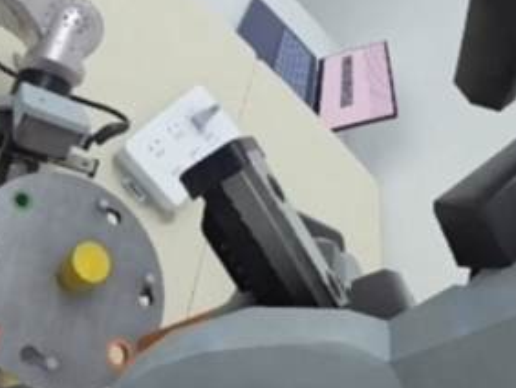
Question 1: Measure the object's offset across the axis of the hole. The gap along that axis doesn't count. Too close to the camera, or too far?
Too far.
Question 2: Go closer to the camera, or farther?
Closer.
